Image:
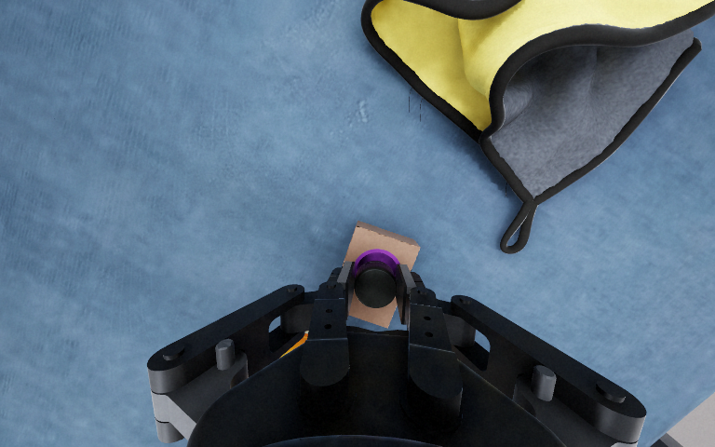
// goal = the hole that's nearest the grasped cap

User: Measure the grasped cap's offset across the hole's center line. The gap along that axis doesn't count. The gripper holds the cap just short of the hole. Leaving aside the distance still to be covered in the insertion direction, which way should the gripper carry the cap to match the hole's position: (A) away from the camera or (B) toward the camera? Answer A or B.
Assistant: B

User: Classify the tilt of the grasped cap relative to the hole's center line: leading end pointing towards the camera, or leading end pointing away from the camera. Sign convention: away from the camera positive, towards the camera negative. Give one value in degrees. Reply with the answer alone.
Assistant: 3

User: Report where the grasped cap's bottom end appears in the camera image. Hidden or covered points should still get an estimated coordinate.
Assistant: (375, 279)

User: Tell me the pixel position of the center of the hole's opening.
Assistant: (376, 272)

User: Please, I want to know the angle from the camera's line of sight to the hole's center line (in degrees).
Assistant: 23°

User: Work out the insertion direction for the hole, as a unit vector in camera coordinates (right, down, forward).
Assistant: [0.06, -0.17, 0.98]

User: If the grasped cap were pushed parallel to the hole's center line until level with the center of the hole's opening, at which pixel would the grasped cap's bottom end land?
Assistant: (375, 278)

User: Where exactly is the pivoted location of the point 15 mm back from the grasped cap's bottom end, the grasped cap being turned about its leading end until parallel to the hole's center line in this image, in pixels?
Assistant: (375, 288)
